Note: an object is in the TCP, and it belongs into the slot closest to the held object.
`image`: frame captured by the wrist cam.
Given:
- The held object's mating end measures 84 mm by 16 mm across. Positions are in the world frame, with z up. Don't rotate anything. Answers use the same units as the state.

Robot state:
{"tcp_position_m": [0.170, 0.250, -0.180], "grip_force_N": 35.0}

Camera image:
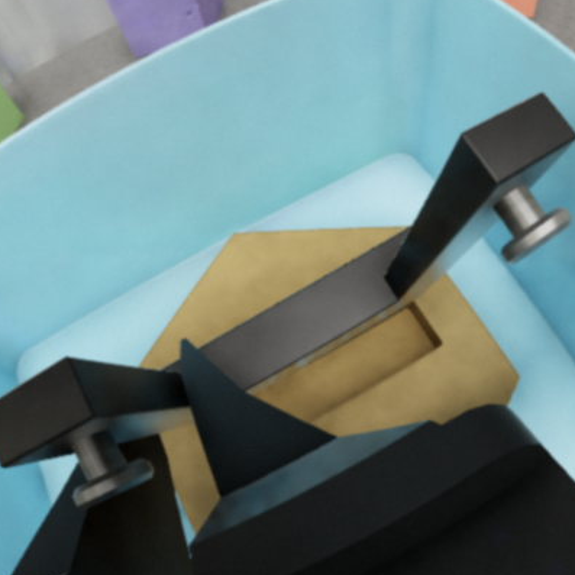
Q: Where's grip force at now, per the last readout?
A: 35.0 N
